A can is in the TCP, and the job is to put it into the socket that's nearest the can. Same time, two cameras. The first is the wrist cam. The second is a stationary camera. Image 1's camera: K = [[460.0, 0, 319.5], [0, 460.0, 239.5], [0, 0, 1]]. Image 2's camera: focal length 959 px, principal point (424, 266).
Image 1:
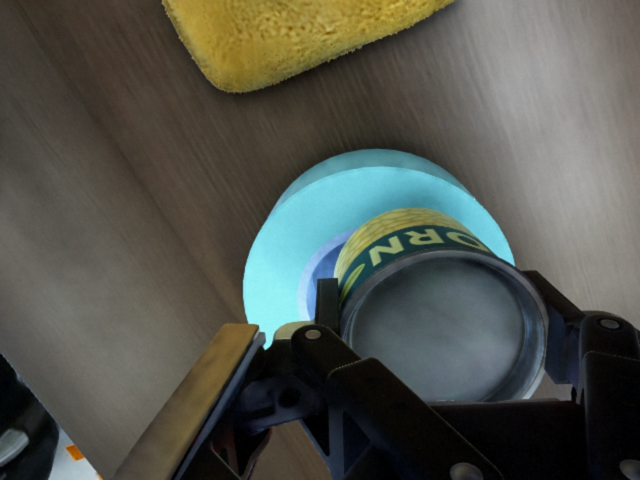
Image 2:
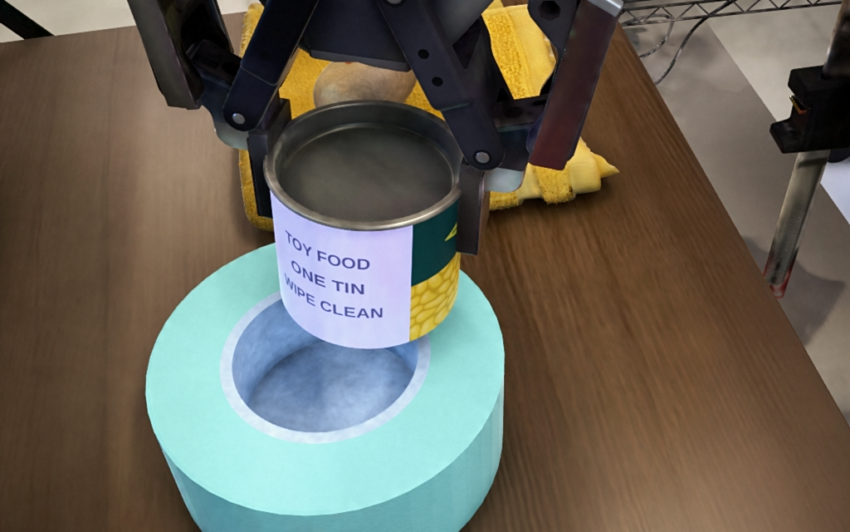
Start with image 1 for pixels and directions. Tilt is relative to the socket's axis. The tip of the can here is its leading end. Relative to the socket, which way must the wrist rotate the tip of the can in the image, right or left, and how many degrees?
Right, 4.3 degrees

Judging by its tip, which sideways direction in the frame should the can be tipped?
Right

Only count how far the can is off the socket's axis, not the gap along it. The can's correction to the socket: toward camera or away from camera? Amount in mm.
Away from camera, 18 mm.

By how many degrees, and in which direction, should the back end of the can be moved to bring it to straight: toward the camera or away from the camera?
2.0°, away from the camera

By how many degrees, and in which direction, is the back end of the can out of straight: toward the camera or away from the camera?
2.0°, toward the camera

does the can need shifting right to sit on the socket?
no

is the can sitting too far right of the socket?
yes

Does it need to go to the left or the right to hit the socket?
left
